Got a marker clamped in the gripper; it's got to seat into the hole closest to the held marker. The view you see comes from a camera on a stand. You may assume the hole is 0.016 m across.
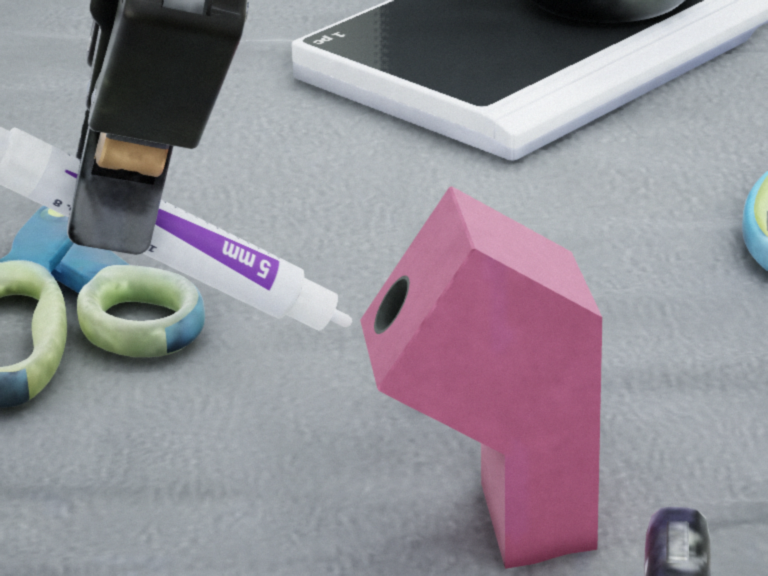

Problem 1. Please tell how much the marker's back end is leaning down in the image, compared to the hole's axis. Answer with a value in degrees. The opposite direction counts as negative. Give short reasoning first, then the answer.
Leading end at (351, 323)
50 mm back along its center line: (193, 246)
If it were straight, that would be at (194, 242)
The difference has a component of 4.0 px down in the image
At about 3.72 px/mm, that's 4.0 / 3.72 = 1.1 mm
Its back end leans asin(1.1 / 50) = 1° that way, so its leading end points up in the image
Final answer: 1
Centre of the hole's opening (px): (391, 304)
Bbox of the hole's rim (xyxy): [376, 278, 407, 330]
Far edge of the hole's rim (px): (383, 300)
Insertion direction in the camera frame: [0.84, 0.44, 0.32]
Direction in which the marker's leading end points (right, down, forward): [0.84, 0.42, 0.33]
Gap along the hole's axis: 8.0 mm
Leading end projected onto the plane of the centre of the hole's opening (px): (375, 336)
